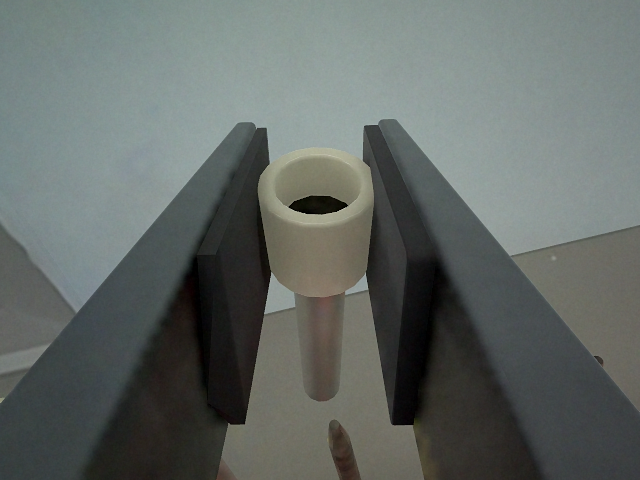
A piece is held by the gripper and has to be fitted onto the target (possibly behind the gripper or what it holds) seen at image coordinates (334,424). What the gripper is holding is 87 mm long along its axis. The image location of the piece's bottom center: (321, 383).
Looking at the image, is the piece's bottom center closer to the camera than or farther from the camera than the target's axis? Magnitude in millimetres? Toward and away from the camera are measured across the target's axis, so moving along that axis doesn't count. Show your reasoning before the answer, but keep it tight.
Bottom at (321, 383), target at (334, 424)
Gap along the axis ≈ 28.0 mm
Pushed straight on, it lands at (333, 424)
Its miss has a component of 0.1 px closer to the camera
Scale that way ≈ 2.58 px/mm
Offset = 0.1 / 2.58 = 0.0 mm
So: 0.0 mm
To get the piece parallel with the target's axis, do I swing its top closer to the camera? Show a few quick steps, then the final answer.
Bottom at (321, 383)
50 mm back along its center line: (319, 297)
If it were straight, that would be at (289, 276)
The difference has a component of 26.3 px closer to the camera
At about 2.82 px/mm, that's 26.3 / 2.82 = 9.3 mm
Its top leans asin(9.3 / 50) = 11° that way, so its bottom points farther from the camera
So: no
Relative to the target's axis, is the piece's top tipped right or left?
right
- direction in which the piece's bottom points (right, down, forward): [0.01, 0.67, 0.74]
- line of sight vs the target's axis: 28°
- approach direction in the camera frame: [0.17, 0.76, 0.63]
